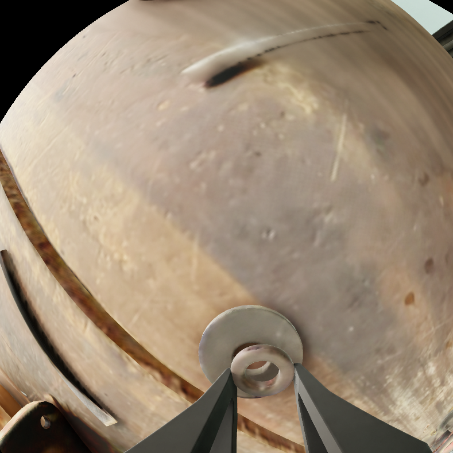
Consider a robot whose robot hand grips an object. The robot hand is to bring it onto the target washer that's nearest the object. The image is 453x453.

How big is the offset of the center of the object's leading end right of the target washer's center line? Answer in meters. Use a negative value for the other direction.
0.0046
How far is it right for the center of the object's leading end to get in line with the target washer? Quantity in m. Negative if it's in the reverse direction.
-0.0046
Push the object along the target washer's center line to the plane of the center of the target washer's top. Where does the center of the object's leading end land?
(261, 360)
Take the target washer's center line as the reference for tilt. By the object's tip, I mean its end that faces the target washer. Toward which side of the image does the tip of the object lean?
Right
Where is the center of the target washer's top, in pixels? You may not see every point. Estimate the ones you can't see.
(251, 359)
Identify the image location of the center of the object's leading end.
(262, 369)
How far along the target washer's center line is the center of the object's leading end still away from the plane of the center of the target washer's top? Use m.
0.0076 m
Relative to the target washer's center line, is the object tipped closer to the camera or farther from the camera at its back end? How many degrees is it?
6° farther
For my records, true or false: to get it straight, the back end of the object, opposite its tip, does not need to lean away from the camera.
True
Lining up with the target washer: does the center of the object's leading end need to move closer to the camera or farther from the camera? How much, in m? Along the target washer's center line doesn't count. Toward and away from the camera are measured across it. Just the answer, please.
0.0011 m closer
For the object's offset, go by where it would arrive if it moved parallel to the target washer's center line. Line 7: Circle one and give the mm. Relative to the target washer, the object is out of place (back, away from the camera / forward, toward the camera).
Back, away from the camera, 1.1 mm
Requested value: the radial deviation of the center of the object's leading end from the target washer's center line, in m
0.0048
